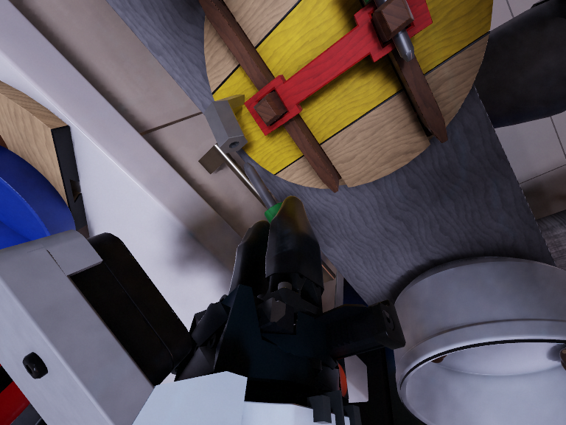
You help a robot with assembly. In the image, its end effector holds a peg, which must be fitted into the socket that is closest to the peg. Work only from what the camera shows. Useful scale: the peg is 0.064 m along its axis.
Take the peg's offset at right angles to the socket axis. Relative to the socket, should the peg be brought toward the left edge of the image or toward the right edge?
It should be brought toward the left edge.
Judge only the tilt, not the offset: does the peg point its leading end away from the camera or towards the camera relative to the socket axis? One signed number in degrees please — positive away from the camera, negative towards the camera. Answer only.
2
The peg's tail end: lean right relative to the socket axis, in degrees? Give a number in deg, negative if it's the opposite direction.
7
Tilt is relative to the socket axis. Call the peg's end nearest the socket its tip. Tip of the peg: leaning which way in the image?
Left
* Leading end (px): (245, 164)
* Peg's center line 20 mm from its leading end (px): (259, 186)
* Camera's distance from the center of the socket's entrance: 18.5 cm
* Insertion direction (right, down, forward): [-0.42, -0.89, 0.16]
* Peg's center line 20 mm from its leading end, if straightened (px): (257, 188)
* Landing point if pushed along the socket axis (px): (236, 143)
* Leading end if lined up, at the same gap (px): (243, 165)
